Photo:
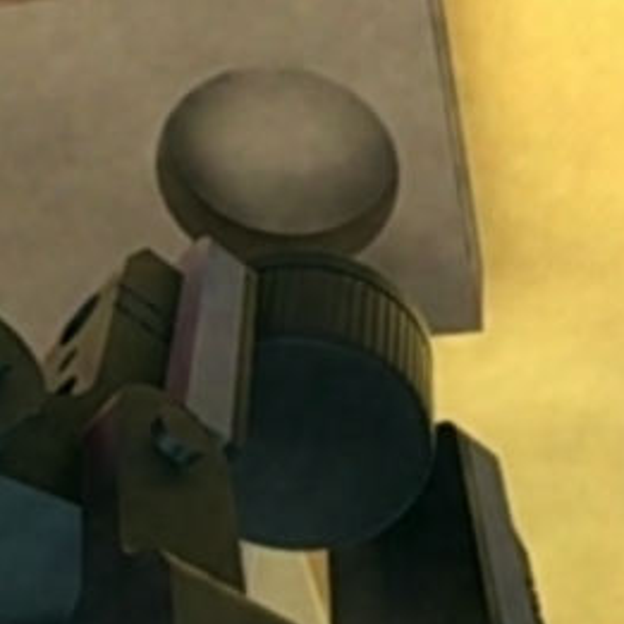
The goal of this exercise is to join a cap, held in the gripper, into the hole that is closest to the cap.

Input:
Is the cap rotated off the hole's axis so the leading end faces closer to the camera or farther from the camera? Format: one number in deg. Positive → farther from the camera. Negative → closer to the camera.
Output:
3
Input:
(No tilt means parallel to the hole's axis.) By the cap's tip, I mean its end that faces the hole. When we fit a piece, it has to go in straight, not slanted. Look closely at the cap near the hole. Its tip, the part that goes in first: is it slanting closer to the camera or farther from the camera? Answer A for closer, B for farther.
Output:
B
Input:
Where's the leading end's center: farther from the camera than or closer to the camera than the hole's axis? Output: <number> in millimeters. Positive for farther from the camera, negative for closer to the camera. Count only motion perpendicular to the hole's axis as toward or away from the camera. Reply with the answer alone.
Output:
6
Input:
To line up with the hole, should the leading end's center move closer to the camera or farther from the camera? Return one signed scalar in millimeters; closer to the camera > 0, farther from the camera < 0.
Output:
6
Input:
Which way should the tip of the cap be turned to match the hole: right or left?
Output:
Right
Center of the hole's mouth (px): [276, 173]
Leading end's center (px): [304, 357]
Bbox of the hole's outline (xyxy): [156, 64, 398, 275]
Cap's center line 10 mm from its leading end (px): [299, 410]
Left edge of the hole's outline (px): [156, 150]
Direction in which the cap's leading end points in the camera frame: [0.05, -0.44, 0.90]
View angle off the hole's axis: 32°
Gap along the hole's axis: 29 mm
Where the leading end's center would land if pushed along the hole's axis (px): [326, 224]
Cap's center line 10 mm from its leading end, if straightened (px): [295, 413]
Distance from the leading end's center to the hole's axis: 10 mm
